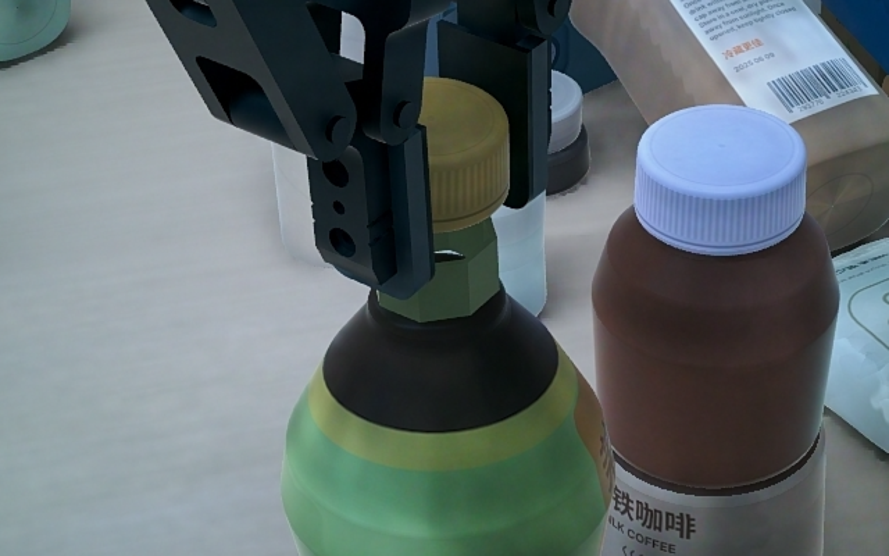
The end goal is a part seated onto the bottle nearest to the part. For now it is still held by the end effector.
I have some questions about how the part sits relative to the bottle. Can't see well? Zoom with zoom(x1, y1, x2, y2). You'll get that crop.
zoom(300, 40, 570, 310)
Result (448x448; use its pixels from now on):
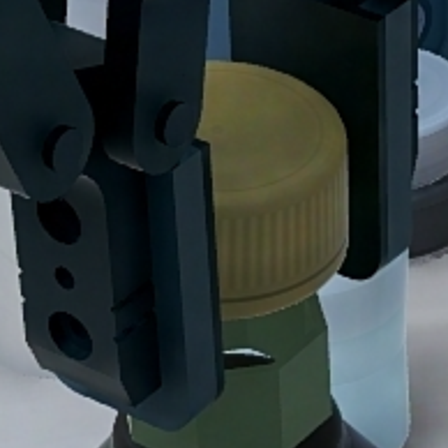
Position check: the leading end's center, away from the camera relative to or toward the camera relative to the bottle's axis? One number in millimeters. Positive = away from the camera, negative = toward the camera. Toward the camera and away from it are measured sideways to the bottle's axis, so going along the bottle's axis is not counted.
0.2
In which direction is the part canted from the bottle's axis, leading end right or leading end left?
Left
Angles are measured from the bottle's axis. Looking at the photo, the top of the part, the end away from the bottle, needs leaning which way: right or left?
left
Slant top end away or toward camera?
away
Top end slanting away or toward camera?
toward
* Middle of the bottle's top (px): (221, 317)
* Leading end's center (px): (214, 242)
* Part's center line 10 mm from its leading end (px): (216, 174)
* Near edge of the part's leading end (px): (219, 325)
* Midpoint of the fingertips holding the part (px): (230, 274)
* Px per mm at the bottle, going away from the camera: 4.7
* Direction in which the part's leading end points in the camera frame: [-0.02, 0.77, 0.63]
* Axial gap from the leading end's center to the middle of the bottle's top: 10.7 mm
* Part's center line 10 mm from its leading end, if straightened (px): (210, 171)
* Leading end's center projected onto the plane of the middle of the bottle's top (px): (219, 316)
